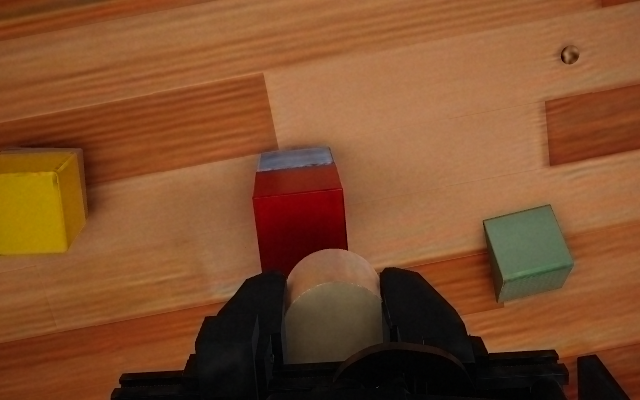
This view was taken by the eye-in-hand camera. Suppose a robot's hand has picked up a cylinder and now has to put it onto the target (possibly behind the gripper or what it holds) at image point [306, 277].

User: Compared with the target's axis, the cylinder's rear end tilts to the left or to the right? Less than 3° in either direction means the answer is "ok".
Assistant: ok
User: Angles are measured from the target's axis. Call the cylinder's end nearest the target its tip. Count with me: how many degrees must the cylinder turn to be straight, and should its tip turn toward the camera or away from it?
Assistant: 5 degrees, toward the camera.
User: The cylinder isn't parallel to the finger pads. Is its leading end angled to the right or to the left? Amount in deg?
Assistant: left, 4°
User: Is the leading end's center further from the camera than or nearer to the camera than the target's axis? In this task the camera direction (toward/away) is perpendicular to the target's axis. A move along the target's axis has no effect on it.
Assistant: nearer
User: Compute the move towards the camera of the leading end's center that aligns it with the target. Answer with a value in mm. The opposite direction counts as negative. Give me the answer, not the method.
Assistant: -4.0
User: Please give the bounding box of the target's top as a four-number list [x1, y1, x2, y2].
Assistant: [251, 187, 357, 360]
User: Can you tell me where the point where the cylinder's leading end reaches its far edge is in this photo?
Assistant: (338, 339)
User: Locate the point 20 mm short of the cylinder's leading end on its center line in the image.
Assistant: (338, 319)
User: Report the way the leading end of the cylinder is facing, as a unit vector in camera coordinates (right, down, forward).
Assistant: [-0.06, -0.21, 0.98]
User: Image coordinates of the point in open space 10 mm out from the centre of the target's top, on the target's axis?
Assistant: (307, 290)
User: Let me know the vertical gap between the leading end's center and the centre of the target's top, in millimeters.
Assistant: 24.1 mm
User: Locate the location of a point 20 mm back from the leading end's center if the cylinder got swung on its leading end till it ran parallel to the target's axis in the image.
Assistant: (338, 326)
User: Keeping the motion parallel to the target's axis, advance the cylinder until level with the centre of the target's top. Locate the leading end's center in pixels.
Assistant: (327, 263)
